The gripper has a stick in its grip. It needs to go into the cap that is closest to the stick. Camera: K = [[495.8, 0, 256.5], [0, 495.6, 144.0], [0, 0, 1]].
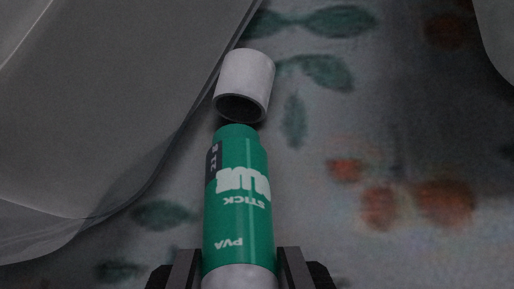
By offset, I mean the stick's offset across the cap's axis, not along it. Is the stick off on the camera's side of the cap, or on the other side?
the camera's side

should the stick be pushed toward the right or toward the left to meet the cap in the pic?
toward the left

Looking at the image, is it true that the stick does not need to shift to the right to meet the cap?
Yes

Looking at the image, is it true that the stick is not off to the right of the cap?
No

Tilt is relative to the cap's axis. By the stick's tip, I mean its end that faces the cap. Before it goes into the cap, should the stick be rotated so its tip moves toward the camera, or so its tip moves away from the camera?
It should be rotated so its tip moves toward the camera.

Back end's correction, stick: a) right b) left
b

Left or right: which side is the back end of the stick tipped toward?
Right

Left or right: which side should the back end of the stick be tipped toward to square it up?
Left
